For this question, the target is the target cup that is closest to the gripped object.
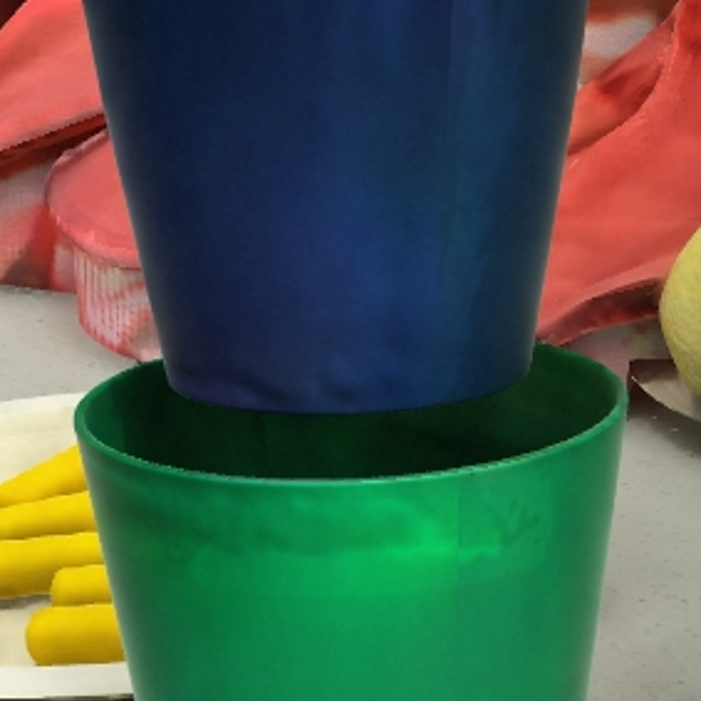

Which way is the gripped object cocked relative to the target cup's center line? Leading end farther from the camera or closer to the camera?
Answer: Closer
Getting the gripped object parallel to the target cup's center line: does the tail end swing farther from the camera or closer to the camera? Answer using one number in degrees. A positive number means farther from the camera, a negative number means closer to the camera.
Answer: -3.1
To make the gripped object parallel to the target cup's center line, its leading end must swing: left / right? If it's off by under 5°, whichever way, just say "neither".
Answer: neither
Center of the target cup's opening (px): (349, 399)
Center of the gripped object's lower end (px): (348, 375)
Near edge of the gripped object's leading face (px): (350, 416)
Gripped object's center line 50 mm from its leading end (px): (336, 24)
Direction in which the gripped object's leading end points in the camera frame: [0.04, 0.97, 0.22]
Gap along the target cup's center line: 3.6 mm
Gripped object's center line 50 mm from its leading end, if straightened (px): (333, 27)
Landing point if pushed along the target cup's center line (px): (349, 400)
